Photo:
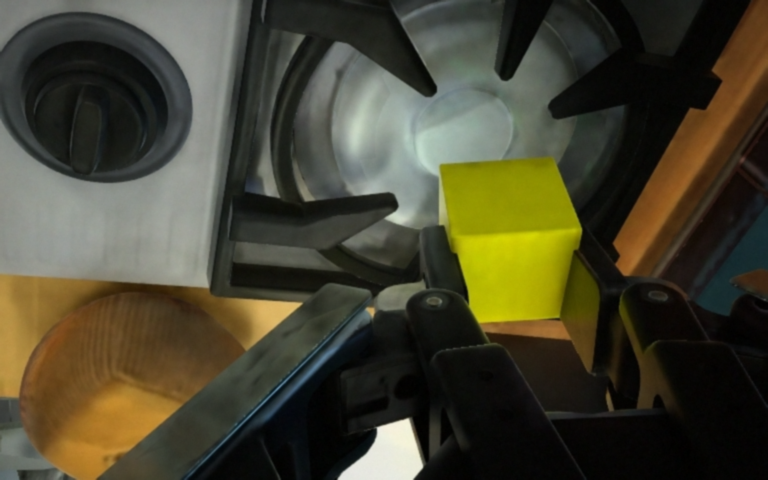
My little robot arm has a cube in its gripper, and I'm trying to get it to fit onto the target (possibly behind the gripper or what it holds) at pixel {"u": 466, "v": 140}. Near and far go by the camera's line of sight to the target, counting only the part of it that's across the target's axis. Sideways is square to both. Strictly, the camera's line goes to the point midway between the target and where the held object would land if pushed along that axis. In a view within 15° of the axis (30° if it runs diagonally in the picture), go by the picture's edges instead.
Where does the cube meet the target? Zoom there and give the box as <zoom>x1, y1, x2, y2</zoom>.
<zoom>350, 60, 610, 320</zoom>
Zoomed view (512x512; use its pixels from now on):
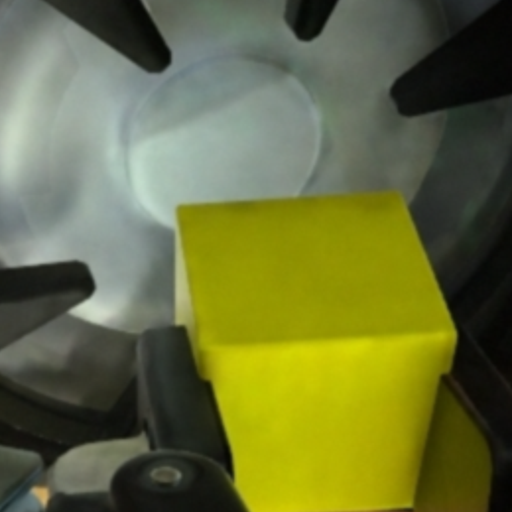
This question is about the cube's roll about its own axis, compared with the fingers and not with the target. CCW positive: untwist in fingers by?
-2°
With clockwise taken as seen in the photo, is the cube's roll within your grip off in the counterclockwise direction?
Yes
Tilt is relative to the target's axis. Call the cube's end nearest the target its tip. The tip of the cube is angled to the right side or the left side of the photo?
It is angled to the right side.
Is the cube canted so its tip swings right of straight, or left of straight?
Right
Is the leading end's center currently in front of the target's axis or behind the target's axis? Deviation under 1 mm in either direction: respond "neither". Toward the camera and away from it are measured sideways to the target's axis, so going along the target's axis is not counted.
Behind
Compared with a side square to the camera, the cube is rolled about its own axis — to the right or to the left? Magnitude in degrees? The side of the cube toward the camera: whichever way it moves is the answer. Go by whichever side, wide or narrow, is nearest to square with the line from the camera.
Right, 14°
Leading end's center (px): [281, 284]
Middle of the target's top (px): [228, 158]
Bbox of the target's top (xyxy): [136, 69, 320, 239]
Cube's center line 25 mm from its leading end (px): [314, 410]
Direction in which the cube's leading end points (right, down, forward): [-0.04, -0.66, 0.75]
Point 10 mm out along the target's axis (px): [248, 191]
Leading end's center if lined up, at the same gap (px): [293, 269]
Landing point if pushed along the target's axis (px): [218, 172]
